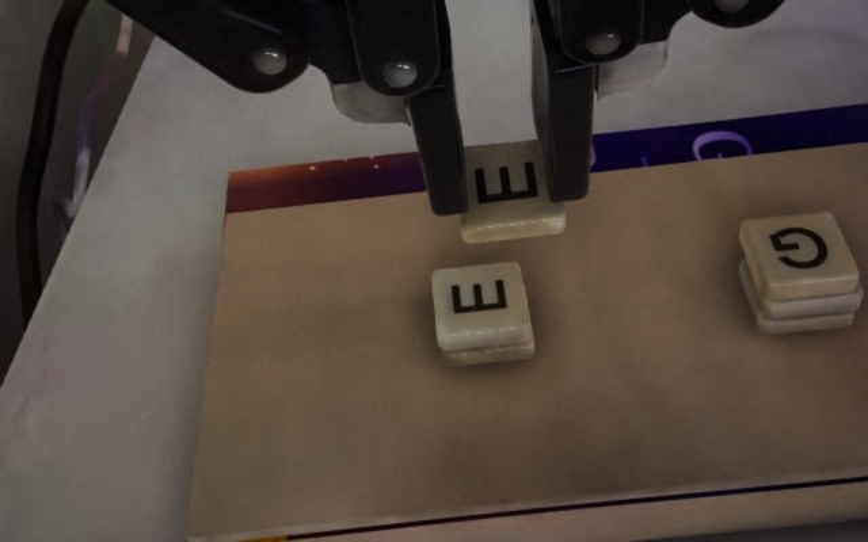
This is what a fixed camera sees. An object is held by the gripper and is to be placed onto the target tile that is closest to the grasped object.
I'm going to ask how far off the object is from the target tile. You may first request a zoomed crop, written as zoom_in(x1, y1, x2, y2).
zoom_in(350, 110, 650, 410)
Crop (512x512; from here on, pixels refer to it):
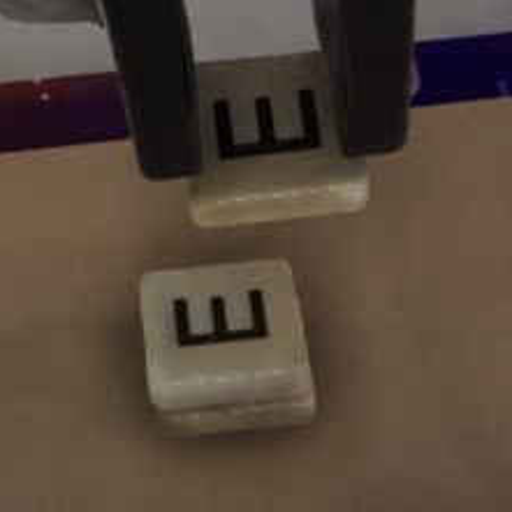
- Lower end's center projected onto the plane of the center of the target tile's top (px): [280, 308]
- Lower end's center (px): [271, 148]
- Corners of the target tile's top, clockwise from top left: [137, 269], [289, 252], [309, 369], [147, 387]

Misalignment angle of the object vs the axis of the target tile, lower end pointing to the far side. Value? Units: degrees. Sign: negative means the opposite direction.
13

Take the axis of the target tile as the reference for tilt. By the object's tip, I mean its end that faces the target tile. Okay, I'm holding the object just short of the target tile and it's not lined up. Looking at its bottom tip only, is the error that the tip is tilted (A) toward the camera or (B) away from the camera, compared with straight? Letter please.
B
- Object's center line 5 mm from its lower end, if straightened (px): [270, 115]
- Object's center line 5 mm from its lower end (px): [270, 123]
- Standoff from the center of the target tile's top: 27.2 mm
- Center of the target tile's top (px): [220, 318]
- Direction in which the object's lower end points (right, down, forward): [0.10, 0.50, 0.86]

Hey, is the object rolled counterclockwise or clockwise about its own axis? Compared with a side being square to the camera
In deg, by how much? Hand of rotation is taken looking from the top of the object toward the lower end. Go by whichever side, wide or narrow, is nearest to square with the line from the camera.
Counterclockwise, 3°
